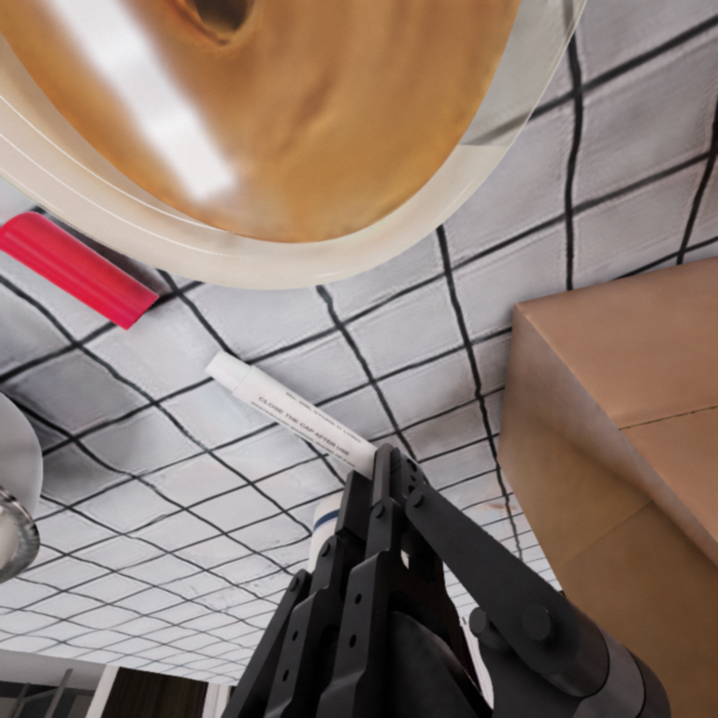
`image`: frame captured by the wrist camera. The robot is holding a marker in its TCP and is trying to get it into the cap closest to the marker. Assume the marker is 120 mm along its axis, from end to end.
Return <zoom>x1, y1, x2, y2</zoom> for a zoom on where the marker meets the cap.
<zoom>70, 230, 300, 460</zoom>
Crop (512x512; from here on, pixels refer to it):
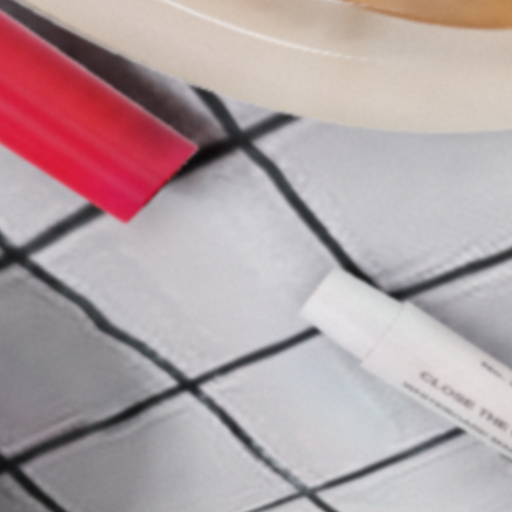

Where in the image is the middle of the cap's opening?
(163, 185)

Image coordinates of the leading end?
(316, 289)

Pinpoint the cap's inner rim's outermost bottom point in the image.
(132, 218)

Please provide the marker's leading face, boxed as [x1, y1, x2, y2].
[297, 265, 335, 314]

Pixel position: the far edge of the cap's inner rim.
(164, 186)

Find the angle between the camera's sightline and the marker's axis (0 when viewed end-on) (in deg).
87 deg

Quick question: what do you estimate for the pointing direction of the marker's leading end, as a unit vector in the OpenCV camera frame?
[-0.75, -0.58, -0.31]

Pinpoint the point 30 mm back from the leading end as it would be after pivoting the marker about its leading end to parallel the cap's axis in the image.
(442, 373)

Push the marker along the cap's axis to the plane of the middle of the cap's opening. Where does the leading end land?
(162, 187)

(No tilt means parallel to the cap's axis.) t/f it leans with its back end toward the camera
true

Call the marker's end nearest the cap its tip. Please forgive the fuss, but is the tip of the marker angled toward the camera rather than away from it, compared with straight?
No

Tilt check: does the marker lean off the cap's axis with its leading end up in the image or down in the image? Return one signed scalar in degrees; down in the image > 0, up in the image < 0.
+1

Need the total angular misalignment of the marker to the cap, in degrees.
14 deg
